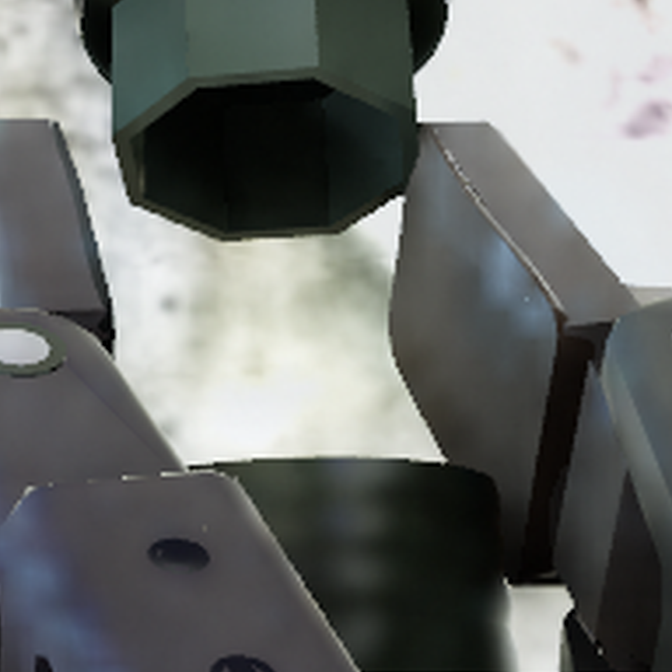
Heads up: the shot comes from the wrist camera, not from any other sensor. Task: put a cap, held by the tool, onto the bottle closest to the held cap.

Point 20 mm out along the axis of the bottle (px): (276, 377)
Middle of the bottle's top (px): (267, 160)
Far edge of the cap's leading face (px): (278, 531)
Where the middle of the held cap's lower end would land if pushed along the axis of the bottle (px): (264, 161)
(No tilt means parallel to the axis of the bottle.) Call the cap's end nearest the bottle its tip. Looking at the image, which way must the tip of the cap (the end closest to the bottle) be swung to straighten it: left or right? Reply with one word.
right
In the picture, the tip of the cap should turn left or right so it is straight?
right
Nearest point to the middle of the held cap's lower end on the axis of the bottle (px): (281, 496)
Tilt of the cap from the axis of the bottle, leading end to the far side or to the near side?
Near side
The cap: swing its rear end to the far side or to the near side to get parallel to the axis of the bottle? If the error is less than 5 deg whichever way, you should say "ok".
Near side
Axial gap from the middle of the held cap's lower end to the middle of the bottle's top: 29.8 mm
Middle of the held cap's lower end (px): (278, 497)
